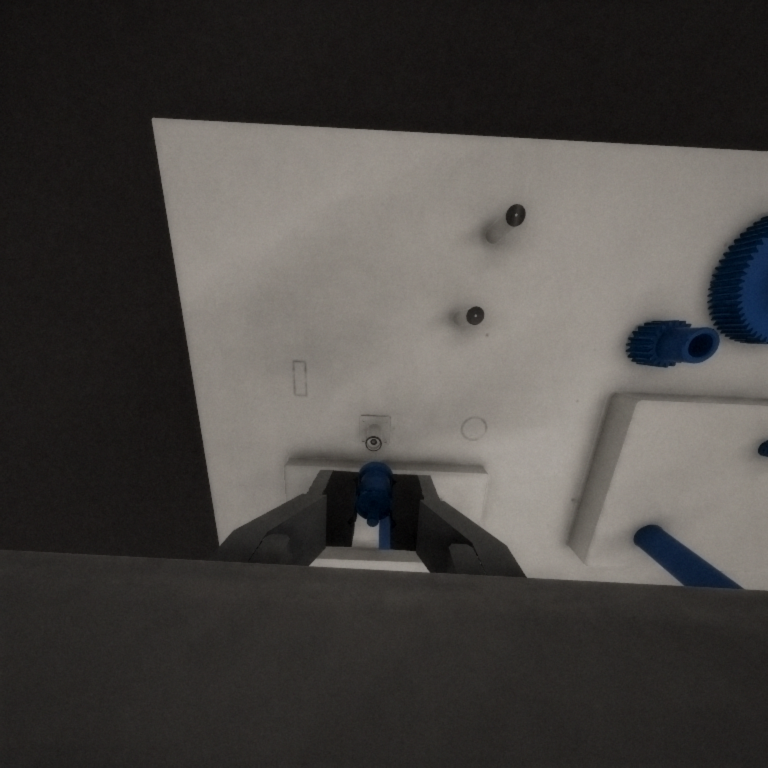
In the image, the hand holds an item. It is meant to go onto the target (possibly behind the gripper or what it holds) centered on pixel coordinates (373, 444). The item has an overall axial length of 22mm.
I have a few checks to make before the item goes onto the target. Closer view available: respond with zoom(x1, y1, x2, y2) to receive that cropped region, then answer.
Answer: zoom(290, 410, 430, 550)
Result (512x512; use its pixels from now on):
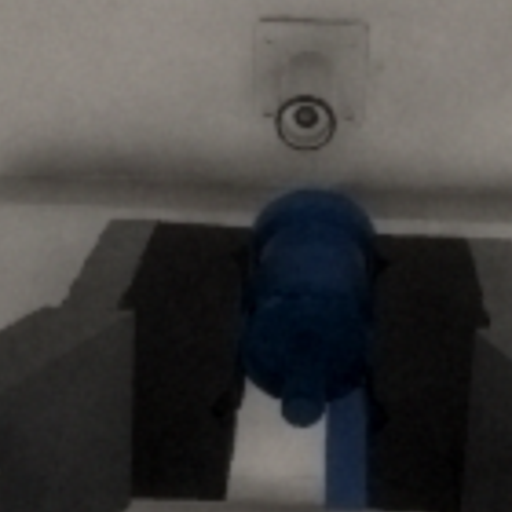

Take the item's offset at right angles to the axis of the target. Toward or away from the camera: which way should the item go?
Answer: Toward the camera

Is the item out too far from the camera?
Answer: Yes

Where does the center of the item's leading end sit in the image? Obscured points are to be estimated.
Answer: x=313, y=244

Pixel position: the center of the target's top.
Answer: x=305, y=124

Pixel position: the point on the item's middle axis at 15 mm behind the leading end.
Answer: x=305, y=347

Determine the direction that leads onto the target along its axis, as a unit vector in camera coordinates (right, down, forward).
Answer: [0.00, -0.23, 0.97]

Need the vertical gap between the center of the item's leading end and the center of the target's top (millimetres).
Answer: 22.6

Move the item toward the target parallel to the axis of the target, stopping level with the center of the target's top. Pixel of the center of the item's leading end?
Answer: x=319, y=140

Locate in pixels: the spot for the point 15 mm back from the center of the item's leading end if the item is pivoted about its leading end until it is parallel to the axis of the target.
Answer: x=307, y=347

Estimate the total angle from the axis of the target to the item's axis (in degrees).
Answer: 0.7
